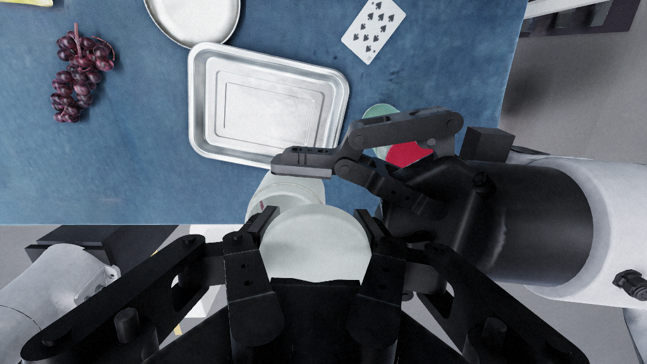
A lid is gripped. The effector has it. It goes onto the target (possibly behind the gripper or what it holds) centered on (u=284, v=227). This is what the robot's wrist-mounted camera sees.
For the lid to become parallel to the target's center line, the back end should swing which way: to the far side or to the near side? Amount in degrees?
far side, 2°
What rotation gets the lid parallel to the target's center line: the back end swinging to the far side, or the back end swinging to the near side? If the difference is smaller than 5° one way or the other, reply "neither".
neither
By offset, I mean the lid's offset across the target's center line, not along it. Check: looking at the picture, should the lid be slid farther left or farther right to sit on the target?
Farther left
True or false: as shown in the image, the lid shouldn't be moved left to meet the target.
False
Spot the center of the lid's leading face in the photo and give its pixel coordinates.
[315, 250]
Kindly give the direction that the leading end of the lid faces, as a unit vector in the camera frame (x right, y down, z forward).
[-0.01, -0.39, 0.92]
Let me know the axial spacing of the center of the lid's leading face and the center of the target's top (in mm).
20 mm
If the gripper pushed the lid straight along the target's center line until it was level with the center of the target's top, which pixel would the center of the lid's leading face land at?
[316, 228]
